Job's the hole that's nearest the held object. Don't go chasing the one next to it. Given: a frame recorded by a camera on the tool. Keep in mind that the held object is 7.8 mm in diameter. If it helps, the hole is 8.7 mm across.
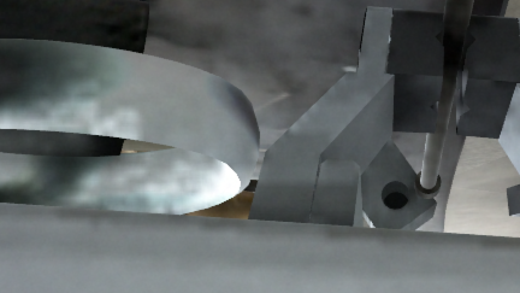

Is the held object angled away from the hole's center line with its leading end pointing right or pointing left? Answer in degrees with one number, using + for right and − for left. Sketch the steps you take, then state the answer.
Leading end at (427, 186)
50 mm back along its center line: (441, 107)
If it were straight, that would be at (436, 136)
The difference has a component of 5.3 px right
At about 4.42 px/mm, that's 5.3 / 4.42 = 1.2 mm
Its tail end leans asin(1.2 / 50) = 1° that way, so its leading end points left
So: -1

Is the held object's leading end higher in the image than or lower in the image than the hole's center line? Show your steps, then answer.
Leading end at (427, 186), hole at (395, 195)
Gap along the axis ≈ 3.4 mm
Pushed straight in, it lands at (426, 188)
Its miss has a component of 6.3 px toward the top of the picture
Scale that way ≈ 3.23 px/mm
Offset = 6.3 / 3.23 = 2.0 mm
So: higher

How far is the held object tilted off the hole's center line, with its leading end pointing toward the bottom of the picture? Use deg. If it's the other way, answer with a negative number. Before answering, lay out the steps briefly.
Leading end at (427, 186)
50 mm back along its center line: (441, 107)
If it were straight, that would be at (436, 136)
The difference has a component of 30.3 px toward the top of the picture
At about 4.21 px/mm, that's 30.3 / 4.21 = 7.2 mm
Its tail end leans asin(7.2 / 50) = 8° that way, so its leading end points toward the bottom of the picture
So: 8
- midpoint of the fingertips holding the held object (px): (451, 30)
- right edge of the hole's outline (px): (409, 195)
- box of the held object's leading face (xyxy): [414, 174, 440, 199]
